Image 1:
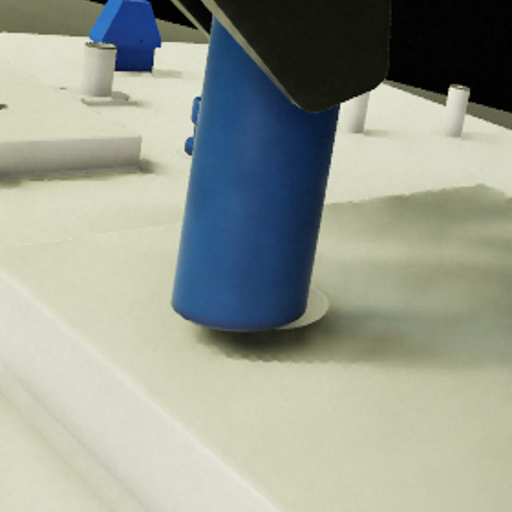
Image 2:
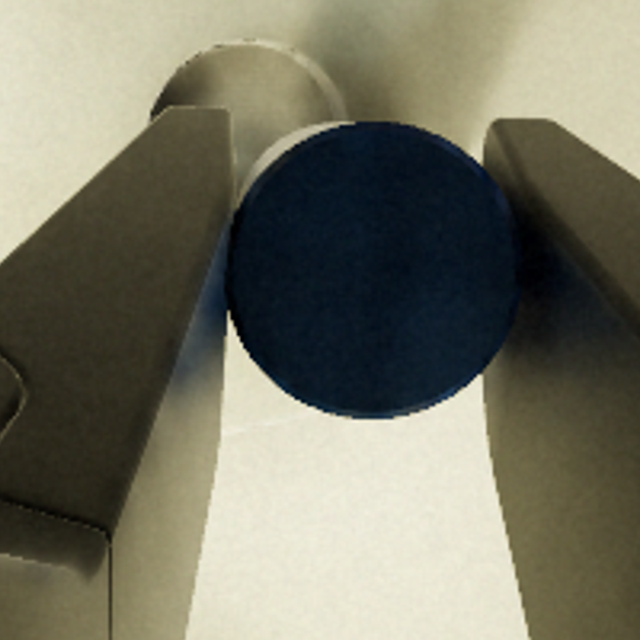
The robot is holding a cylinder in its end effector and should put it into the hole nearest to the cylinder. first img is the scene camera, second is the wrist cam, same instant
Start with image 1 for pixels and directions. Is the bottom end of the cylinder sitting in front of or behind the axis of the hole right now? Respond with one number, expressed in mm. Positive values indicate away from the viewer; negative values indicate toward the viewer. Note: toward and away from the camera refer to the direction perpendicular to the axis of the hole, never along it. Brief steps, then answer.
Leading end at (240, 307), hole at (265, 300)
Gap along the axis ≈ 3.0 mm
Pushed straight in, it lands at (236, 328)
Its miss has a component of 29.9 px toward the viewer
Scale that way ≈ 3.4 px/mm
Offset = 29.9 / 3.4 = 8.8 mm
Answer: -8.8
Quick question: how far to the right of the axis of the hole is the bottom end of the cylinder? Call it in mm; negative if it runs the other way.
-3.0
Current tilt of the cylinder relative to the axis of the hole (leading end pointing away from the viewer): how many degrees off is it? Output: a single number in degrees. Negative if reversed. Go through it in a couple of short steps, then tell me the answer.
If it were straight, the cylinder would be seen about 64° from end-on
It's seen about 68° from end-on
Its tail end leans 68 - 64 = 4° away from the viewer, so its leading end points toward the viewer
Answer: -4
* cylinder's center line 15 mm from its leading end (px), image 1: (257, 195)
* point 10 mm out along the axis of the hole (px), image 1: (275, 234)
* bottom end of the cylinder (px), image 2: (335, 222)
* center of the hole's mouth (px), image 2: (249, 143)
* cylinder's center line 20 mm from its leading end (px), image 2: (347, 238)
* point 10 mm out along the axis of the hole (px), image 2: (255, 148)
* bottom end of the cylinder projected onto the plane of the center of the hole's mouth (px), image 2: (331, 219)
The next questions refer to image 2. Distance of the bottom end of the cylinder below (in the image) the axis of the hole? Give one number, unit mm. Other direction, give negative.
+6.3
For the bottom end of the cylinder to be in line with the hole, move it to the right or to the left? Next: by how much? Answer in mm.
left, 6.8 mm
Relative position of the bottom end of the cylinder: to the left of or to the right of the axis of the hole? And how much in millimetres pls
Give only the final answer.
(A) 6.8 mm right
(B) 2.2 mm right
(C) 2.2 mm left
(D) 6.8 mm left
A
